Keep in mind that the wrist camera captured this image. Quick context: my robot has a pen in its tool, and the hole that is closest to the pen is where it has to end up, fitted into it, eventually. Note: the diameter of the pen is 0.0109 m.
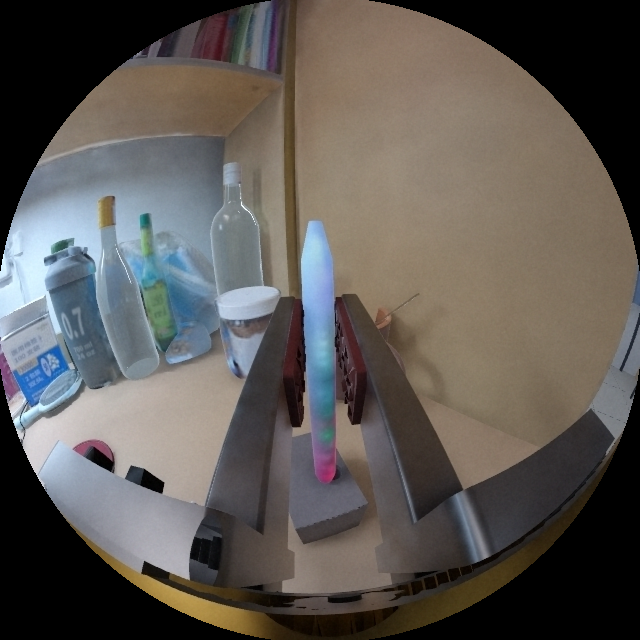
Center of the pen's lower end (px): (325, 477)
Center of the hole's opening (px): (331, 471)
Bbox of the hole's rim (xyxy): [321, 463, 342, 480]
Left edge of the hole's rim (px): (321, 471)
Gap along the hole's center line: 3 mm
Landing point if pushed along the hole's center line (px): (325, 479)

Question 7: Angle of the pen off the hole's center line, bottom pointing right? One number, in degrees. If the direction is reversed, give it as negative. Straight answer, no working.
+1

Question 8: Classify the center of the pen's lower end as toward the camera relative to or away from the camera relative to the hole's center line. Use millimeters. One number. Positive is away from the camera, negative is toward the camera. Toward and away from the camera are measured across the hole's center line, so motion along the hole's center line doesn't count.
-5

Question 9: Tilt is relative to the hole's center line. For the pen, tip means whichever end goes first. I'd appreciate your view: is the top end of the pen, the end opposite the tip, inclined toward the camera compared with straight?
No

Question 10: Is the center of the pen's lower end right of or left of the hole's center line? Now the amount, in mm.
Left, 4 mm

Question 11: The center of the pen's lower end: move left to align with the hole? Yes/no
No
